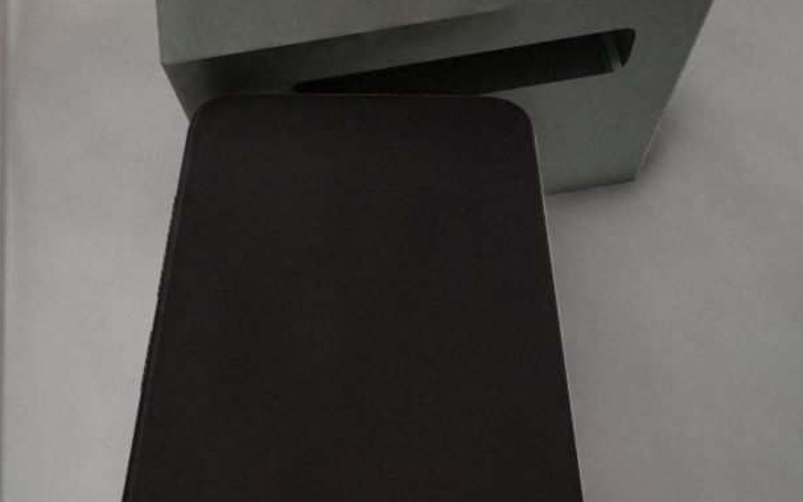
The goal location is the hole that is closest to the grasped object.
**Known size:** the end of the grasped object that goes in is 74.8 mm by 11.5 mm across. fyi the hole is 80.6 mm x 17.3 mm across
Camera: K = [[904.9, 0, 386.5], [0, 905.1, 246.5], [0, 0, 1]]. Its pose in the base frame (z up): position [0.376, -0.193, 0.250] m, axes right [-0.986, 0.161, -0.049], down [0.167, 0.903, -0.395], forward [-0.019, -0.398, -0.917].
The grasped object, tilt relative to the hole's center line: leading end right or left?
right

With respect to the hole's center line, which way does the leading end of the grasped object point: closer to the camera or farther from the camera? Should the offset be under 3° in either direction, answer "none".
farther

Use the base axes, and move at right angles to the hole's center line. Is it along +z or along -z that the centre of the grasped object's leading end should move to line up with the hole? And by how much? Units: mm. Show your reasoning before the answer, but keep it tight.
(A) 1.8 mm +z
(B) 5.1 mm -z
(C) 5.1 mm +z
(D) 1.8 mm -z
Move right ≈ 23.3 mm, along [-1.00, 0.00, 0.09]
Move farther from the camera ≈ 7.2 mm, along [-0.09, 0.00, -1.00]
z: 23.3 × 0.09 + 7.2 × -1.0 = -5.1 mm
=> B

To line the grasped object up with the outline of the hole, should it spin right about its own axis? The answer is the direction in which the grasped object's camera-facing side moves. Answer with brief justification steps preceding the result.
Across its leading end, its midline runs from (215, 106) to (506, 108)
Matched to the hole, that would run from (218, 115) to (507, 99)
So it's rolled about 5° right
=> no

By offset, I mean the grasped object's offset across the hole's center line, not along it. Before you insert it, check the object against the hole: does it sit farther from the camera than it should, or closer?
Closer

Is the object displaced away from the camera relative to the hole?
No

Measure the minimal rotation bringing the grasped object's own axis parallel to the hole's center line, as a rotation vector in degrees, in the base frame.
[-13, 0, 8]

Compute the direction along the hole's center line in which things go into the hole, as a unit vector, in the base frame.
[0.00, -1.00, 0.00]
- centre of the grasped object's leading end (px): (361, 107)
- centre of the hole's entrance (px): (460, 77)
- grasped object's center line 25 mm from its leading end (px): (360, 193)
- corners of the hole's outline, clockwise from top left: (282, 85), (639, 25), (624, 70), (293, 125)
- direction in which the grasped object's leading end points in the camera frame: [-0.01, -0.80, 0.59]
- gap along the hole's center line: 6.8 mm
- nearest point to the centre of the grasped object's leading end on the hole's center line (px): (466, 102)
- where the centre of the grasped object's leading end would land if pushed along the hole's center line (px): (357, 82)
